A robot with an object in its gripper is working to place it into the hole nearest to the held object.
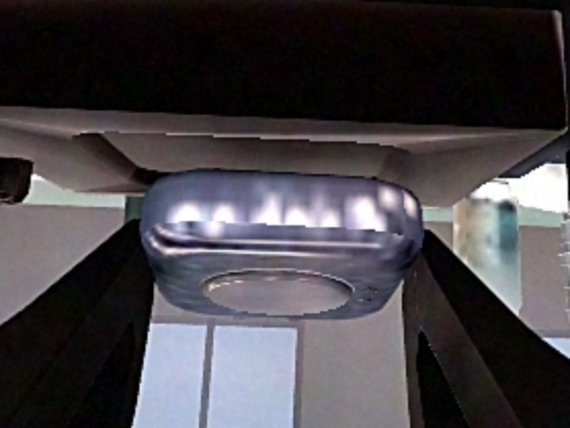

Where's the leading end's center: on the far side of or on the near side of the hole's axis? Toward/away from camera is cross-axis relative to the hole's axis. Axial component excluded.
Near side
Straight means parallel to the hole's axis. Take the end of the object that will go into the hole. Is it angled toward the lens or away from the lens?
Away from the lens
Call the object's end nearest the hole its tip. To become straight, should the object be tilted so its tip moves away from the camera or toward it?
It should be tilted so its tip moves toward the camera.
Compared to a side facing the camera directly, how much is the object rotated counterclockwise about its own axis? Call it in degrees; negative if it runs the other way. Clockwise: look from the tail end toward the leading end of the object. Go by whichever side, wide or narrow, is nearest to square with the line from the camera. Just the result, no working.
-2
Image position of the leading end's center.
(280, 224)
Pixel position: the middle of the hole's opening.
(250, 170)
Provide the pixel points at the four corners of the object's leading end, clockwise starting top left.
(141, 159), (432, 175), (380, 270), (168, 260)
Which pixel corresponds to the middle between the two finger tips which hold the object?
(281, 255)
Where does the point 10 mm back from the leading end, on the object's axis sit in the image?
(277, 288)
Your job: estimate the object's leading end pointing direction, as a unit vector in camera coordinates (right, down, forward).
[0.02, -0.85, 0.52]
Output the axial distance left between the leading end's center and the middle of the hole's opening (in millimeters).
8.6 mm
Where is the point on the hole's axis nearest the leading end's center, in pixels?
(246, 224)
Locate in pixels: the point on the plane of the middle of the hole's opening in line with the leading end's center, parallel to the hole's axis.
(283, 169)
